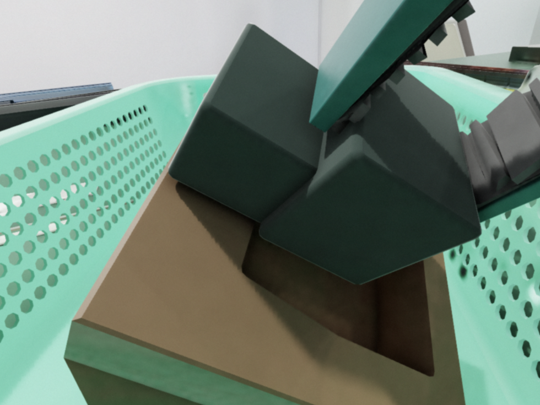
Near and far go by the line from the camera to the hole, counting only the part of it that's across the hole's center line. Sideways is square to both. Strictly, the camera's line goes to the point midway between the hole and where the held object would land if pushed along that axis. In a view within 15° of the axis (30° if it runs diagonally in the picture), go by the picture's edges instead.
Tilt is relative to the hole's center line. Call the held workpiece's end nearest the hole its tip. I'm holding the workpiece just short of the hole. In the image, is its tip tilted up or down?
Up
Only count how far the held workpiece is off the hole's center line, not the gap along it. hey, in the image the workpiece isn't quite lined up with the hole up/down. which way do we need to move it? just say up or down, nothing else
down
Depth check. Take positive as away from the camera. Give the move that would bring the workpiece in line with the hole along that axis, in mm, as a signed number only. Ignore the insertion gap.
+2.9
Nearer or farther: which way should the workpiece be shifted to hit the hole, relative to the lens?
Farther
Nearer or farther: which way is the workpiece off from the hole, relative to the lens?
Nearer
